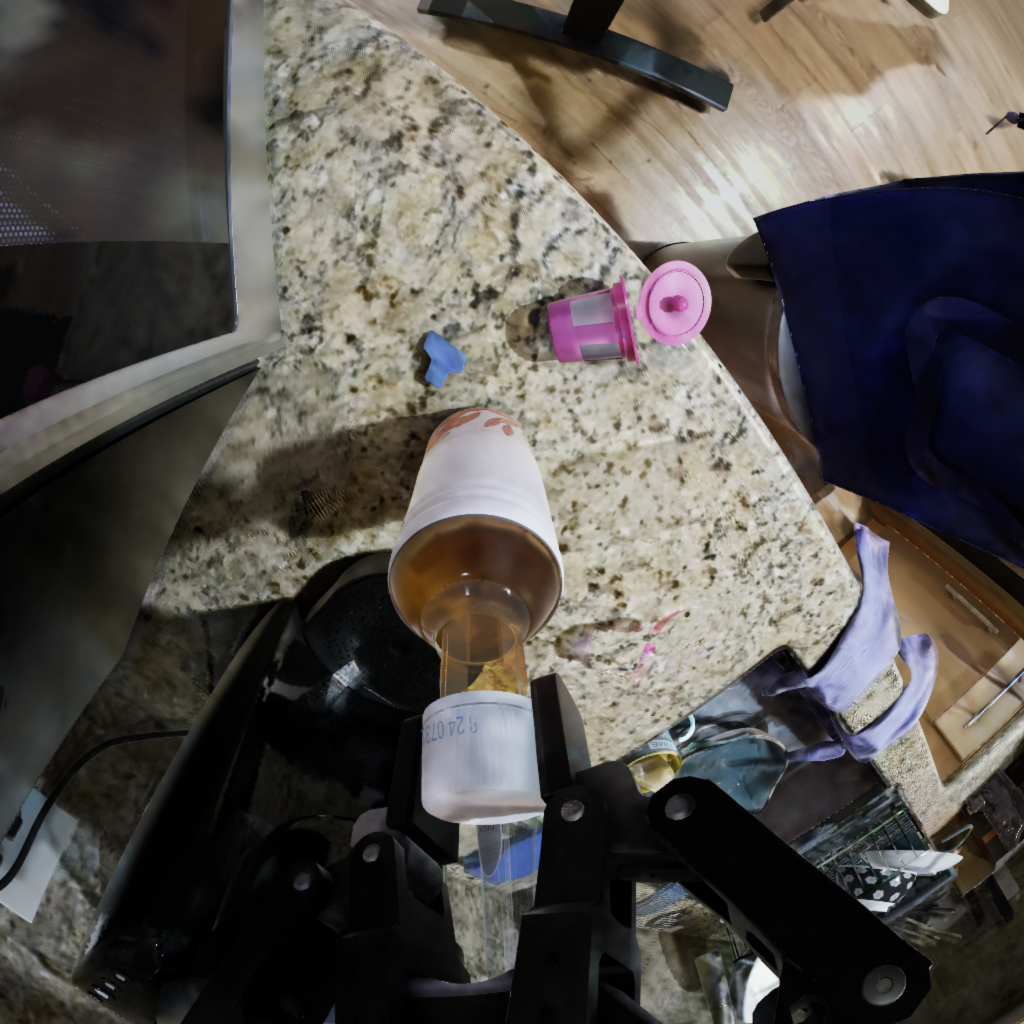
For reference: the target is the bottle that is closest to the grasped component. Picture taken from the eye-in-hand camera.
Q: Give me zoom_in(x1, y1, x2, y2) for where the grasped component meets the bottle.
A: zoom_in(340, 590, 610, 860)
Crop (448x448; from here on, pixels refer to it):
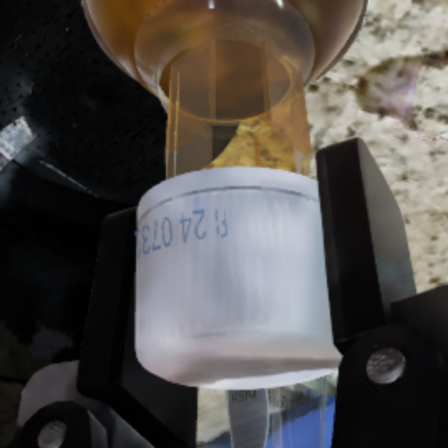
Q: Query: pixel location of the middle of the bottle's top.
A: [237, 172]
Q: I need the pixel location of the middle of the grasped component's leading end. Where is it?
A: [238, 213]
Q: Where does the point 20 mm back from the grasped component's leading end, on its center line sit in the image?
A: [244, 336]
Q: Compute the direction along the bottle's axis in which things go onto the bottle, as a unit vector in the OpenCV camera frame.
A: [-0.06, -0.43, 0.90]
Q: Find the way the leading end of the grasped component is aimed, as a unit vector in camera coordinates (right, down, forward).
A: [-0.07, -0.65, 0.75]
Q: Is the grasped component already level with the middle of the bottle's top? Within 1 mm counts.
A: no
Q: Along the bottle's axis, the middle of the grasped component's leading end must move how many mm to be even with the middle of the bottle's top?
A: 14 mm
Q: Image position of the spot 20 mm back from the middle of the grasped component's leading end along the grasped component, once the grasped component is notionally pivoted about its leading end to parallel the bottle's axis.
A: [240, 319]
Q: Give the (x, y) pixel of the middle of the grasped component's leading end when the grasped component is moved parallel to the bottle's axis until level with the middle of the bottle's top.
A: [236, 151]
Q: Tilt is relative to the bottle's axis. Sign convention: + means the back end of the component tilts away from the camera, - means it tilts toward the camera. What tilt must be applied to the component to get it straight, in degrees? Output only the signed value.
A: -15
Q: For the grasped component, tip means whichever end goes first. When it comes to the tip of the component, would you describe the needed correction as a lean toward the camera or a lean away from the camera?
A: Away
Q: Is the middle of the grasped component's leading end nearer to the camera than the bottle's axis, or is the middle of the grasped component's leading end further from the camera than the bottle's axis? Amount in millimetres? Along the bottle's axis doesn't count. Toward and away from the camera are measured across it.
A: nearer, 5 mm
